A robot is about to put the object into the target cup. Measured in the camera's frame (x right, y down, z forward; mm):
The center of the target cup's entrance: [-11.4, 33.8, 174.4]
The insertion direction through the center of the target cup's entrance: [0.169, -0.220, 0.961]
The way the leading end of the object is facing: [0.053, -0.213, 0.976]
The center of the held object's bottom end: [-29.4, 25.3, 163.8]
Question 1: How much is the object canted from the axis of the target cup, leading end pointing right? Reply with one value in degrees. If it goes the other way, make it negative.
-7
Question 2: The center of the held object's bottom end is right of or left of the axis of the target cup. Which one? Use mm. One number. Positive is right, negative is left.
-16.3
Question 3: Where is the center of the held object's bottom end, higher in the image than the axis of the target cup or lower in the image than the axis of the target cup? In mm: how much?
10.6 mm higher
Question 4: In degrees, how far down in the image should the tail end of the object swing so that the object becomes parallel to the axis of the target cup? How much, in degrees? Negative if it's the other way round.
1
